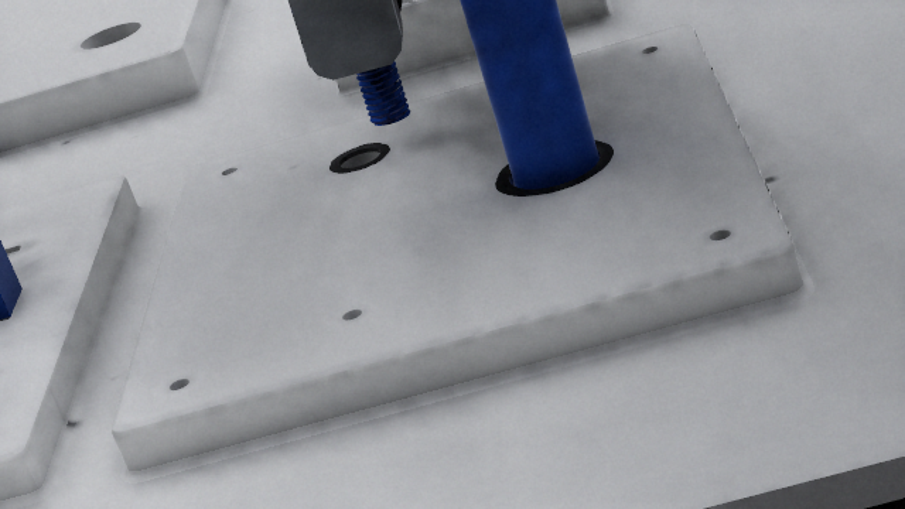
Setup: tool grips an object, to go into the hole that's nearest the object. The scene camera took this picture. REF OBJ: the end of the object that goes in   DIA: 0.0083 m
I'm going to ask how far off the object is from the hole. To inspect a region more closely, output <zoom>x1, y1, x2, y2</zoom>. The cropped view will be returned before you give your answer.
<zoom>300, 40, 490, 230</zoom>
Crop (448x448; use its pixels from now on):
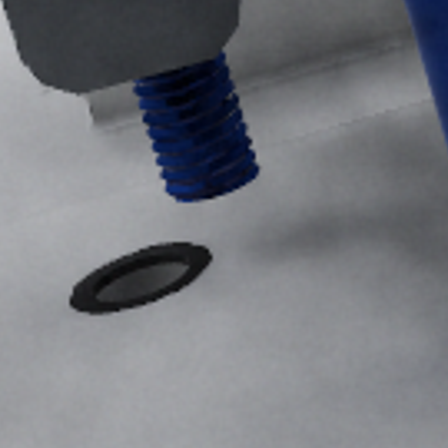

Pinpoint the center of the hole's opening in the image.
[140, 277]

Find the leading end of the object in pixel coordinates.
[213, 182]

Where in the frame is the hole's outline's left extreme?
[91, 294]

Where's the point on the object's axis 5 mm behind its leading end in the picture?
[195, 128]

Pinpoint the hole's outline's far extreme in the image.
[135, 260]

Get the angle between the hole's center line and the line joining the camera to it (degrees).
70°

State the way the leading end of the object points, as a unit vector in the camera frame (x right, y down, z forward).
[0.28, 0.88, 0.39]

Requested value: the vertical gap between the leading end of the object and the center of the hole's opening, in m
0.0064 m

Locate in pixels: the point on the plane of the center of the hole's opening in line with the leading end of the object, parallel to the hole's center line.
[235, 250]

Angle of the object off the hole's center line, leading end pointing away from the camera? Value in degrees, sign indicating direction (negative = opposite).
-1

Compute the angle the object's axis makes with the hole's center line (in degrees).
1°
